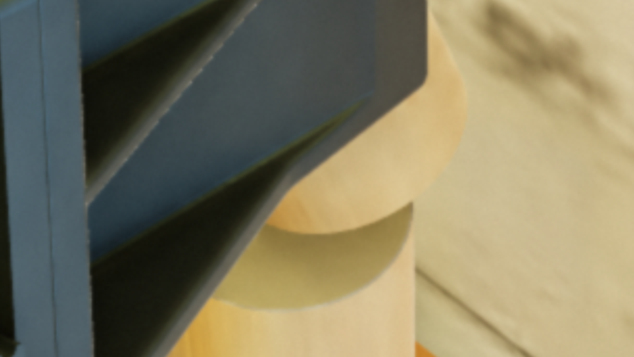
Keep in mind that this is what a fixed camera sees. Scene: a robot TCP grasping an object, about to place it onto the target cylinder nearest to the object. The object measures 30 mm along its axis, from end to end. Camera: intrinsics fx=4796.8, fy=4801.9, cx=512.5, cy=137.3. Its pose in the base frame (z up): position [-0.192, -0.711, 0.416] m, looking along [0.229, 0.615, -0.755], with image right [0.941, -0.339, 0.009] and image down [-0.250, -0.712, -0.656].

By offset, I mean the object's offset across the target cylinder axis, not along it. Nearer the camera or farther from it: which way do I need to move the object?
Nearer the camera.
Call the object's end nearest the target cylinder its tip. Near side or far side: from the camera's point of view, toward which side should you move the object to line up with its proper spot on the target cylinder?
Near side
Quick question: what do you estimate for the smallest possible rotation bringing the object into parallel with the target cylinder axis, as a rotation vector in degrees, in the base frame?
[3, 17, 0]
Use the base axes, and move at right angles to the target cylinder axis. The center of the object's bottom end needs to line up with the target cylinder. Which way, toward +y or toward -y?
-y
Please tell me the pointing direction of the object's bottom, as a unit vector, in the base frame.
[0.29, -0.06, -0.95]
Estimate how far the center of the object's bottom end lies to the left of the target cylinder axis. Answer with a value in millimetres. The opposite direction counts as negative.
-7.3
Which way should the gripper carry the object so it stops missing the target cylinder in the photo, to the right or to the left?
It should carry it to the left.
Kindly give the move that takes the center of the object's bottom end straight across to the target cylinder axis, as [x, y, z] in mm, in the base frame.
[-8.0, -1.2, 0.0]
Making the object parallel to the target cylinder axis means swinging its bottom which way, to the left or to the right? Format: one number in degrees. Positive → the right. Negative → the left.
-17
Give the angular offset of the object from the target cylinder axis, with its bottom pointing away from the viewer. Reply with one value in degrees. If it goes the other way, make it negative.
2
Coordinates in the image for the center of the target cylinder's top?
[282, 209]
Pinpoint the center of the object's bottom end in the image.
[345, 129]
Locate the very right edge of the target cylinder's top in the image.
[414, 204]
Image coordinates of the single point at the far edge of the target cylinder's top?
[279, 110]
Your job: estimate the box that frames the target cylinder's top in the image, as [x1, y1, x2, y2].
[151, 111, 413, 311]
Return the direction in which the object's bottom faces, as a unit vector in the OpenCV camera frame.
[0.29, 0.59, 0.75]
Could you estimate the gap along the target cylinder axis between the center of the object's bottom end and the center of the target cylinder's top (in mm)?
9.4 mm
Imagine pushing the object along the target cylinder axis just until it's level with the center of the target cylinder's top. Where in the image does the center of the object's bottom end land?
[346, 183]
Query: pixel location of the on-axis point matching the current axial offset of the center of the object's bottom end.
[280, 155]
